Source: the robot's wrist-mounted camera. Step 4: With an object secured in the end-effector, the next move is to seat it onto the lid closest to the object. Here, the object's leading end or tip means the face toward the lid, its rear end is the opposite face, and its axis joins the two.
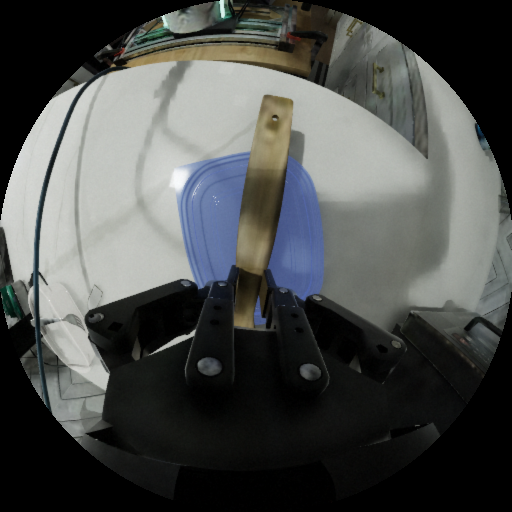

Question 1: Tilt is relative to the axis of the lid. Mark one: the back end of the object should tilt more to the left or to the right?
right

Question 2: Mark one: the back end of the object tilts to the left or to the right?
left

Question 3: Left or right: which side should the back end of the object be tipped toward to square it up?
Right

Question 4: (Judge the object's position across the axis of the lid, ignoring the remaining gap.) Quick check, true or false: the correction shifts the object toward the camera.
True

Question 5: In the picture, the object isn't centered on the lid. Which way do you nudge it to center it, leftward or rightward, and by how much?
Rightward, 9.9 mm

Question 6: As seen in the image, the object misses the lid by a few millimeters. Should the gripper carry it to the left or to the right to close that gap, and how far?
To the right, 9.9 mm

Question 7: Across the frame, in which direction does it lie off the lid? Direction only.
left

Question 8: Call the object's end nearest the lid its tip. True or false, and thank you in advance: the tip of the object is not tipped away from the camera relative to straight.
True
